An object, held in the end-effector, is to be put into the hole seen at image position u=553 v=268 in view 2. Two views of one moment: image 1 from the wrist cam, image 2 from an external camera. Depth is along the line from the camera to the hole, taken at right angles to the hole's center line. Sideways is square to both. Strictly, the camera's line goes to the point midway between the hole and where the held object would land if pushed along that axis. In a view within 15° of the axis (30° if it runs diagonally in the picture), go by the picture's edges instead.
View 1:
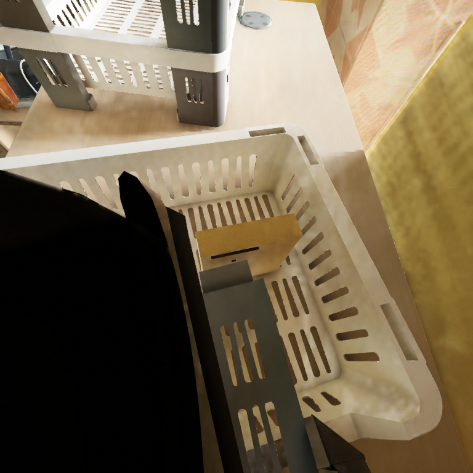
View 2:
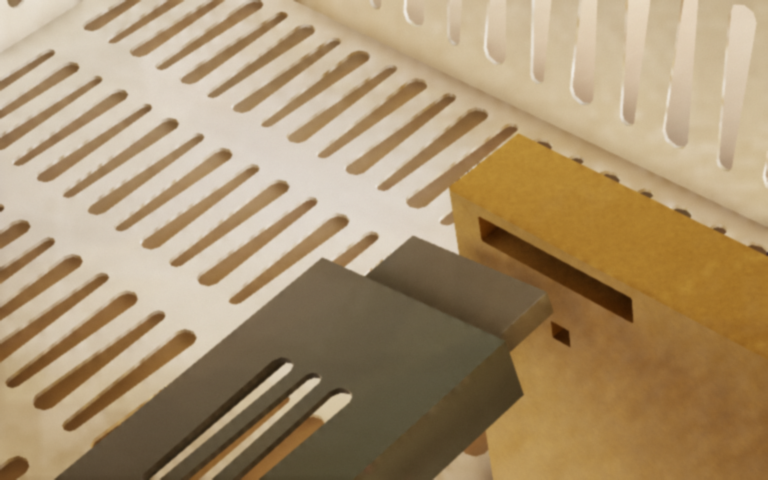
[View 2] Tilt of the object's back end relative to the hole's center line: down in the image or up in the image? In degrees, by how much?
Down, 2 degrees
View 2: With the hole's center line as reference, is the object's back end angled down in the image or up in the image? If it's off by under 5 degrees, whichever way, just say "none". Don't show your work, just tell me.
none
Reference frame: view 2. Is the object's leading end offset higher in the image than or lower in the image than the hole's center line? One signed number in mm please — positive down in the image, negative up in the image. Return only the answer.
-8.5
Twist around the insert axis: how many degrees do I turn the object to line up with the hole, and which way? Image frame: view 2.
9°, clockwise
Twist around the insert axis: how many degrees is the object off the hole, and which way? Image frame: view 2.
9°, counterclockwise
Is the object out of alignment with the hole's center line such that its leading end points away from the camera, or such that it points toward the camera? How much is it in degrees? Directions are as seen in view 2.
Toward, 3 degrees
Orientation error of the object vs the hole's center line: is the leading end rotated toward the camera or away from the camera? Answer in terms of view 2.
Toward
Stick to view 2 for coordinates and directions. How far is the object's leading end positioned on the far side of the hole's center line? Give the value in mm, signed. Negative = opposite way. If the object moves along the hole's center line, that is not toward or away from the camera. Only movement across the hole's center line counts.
8.5
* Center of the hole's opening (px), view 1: (235, 252)
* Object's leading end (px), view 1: (223, 266)
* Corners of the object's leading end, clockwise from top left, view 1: (198, 272), (247, 259), (247, 261), (200, 273)
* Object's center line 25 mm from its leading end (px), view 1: (231, 298)
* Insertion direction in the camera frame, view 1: [-0.25, -0.88, 0.40]
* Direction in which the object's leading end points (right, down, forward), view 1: [-0.24, -0.91, 0.35]
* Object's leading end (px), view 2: (480, 273)
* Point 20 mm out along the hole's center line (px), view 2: (484, 326)
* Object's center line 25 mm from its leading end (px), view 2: (393, 349)
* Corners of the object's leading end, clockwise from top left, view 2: (411, 234), (547, 292), (554, 313), (419, 255)
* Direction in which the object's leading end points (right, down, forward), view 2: [0.70, -0.58, 0.42]
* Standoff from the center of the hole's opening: 8.5 mm
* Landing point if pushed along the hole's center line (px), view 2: (509, 249)
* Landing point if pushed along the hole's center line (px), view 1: (221, 256)
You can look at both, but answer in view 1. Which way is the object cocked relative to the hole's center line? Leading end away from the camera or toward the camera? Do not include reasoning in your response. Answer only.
Toward
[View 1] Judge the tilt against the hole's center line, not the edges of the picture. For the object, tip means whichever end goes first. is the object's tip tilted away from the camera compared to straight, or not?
no
